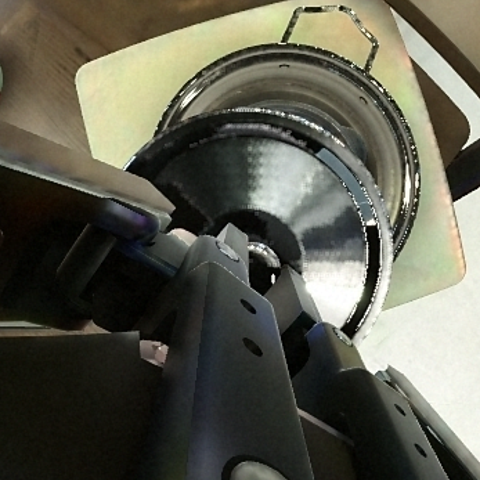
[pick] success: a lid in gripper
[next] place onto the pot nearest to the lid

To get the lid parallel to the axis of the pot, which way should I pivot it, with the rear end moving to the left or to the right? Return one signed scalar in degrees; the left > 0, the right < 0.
6
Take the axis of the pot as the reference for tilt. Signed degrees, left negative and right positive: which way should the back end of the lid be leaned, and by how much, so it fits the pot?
-6°
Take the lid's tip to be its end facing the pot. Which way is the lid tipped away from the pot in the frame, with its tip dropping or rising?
rising
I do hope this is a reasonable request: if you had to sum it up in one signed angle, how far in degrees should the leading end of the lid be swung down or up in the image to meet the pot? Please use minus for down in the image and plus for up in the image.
-3°
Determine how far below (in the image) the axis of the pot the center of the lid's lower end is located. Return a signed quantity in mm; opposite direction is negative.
27.7
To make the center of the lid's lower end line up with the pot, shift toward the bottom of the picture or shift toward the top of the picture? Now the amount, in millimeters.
27.7 mm up
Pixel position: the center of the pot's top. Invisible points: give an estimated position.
(287, 178)
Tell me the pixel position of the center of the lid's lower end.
(247, 263)
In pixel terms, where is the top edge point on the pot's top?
(285, 41)
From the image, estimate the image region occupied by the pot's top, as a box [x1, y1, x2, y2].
[146, 42, 420, 318]
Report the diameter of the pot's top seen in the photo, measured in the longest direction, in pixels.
277
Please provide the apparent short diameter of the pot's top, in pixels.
271
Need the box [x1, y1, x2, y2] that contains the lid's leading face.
[115, 128, 373, 381]
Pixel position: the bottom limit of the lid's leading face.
(246, 382)
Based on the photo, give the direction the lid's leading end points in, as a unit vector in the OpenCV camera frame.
[-0.09, -0.12, 0.99]
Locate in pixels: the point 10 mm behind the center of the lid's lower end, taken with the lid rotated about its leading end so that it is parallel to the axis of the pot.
(246, 269)
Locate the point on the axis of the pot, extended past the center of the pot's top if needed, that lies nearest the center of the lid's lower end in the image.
(290, 176)
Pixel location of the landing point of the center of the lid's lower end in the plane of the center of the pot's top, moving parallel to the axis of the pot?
(247, 257)
